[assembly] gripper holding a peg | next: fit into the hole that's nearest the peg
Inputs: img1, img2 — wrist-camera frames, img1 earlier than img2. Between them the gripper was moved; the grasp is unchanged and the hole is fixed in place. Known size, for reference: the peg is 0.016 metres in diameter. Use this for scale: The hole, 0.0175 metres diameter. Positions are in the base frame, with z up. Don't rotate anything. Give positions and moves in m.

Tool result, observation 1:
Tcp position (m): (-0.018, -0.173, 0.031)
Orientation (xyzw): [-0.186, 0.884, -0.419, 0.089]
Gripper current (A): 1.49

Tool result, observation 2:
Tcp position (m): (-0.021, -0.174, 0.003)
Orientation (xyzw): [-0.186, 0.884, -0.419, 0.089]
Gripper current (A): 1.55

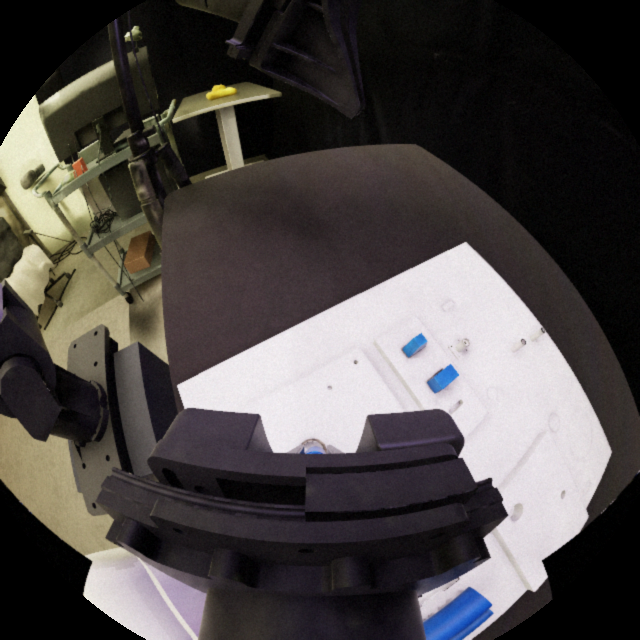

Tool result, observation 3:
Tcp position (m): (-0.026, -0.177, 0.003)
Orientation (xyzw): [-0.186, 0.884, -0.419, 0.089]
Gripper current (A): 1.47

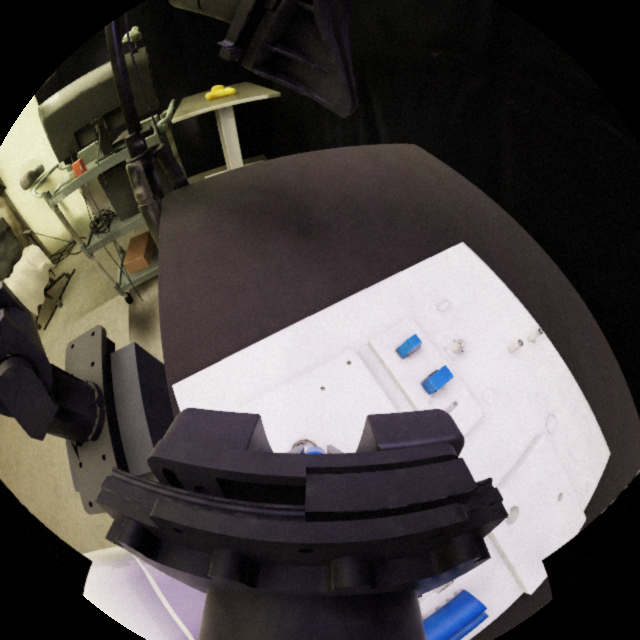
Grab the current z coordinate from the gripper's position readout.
0.003 m

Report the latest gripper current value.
1.47 A

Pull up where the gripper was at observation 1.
(-0.018, -0.173, 0.031)

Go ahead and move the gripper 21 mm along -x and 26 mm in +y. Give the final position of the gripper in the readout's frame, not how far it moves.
(-0.047, -0.151, 0.003)
